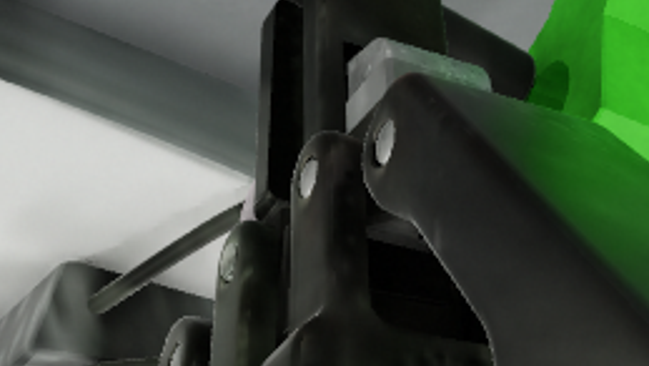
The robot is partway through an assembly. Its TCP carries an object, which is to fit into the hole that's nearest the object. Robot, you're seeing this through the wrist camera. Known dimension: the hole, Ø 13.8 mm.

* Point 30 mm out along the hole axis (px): (386, 34)
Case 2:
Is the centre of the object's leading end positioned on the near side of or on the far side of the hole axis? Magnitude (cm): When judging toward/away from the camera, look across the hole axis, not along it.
Far side, 0.65 cm
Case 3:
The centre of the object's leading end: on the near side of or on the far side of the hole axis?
Far side
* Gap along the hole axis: 0.23 cm
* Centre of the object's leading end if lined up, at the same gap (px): (534, 94)
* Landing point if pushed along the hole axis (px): (532, 92)
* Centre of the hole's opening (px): (546, 99)
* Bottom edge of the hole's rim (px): (531, 139)
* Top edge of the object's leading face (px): (536, 58)
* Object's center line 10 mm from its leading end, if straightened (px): (470, 67)
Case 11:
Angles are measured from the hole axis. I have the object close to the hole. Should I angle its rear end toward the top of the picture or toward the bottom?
Bottom
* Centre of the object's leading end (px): (520, 88)
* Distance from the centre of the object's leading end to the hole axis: 0.65 cm
